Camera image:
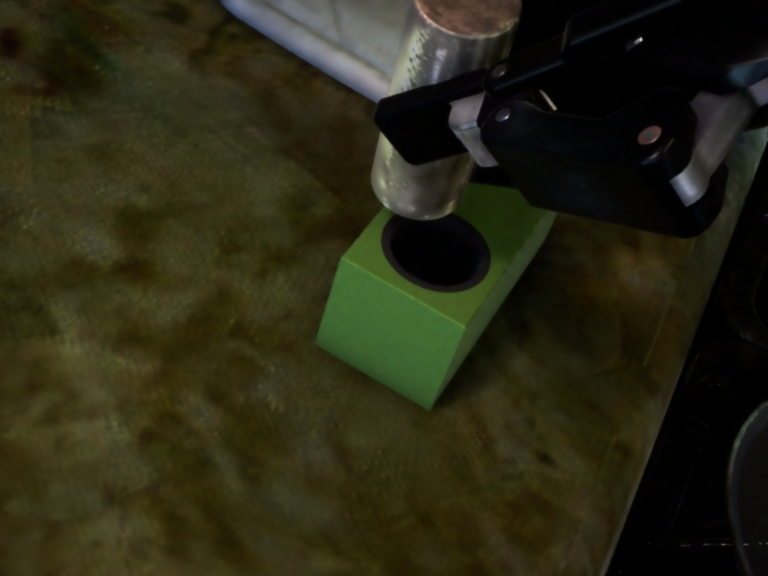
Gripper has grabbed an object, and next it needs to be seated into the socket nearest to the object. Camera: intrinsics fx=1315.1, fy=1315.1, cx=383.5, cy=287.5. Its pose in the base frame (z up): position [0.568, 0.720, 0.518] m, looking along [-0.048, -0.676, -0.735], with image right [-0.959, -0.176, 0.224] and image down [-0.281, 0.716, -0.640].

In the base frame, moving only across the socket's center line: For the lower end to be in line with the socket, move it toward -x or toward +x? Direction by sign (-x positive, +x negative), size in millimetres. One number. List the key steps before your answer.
Move to the right ≈ 12.7 mm, along [-1.00, 0.09, 0.00]
Move further from the camera ≈ -1.3 mm, along [-0.09, -1.00, 0.00]
x: 12.7 × -1.0 + -1.3 × -0.09 = -12.6 mm
Final answer: 12.6

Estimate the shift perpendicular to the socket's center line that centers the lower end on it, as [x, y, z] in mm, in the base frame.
[-12.5, 2.4, 0.0]

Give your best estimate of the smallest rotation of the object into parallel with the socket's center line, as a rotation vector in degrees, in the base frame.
[7, -3, 0]

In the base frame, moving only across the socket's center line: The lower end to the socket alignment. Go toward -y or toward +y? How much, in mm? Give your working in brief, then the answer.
Move to the right ≈ 12.7 mm, along [-1.00, 0.09, 0.00]
Move further from the camera ≈ -1.3 mm, along [-0.09, -1.00, 0.00]
y: 12.7 × 0.09 + -1.3 × -1.0 = 2.4 mm
Final answer: +y, 2.4 mm

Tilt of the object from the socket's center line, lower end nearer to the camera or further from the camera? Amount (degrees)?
further, 8°

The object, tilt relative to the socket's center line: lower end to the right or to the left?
right

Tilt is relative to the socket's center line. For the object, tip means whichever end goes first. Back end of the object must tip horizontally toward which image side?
Right
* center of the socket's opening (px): (436, 248)
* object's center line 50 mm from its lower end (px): (447, 72)
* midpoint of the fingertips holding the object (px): (406, 92)
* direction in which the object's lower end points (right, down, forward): [-0.15, 0.56, 0.82]
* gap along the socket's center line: 23.0 mm
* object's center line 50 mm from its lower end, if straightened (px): (460, 60)
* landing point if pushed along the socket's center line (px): (400, 232)
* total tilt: 8°
